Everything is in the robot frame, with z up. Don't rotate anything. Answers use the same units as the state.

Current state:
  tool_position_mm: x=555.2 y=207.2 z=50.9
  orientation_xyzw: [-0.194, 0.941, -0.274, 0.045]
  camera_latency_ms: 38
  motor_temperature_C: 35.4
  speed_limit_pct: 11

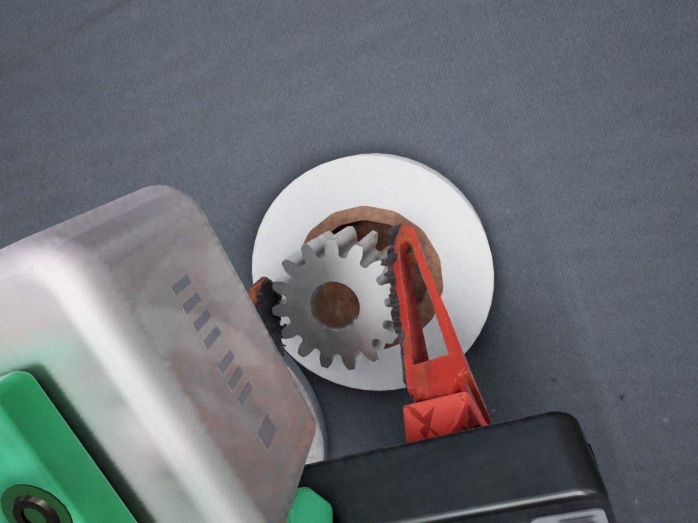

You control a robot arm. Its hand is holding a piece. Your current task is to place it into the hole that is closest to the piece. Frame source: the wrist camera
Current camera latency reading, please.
38 ms
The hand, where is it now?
x=555.2 y=207.2 z=50.9
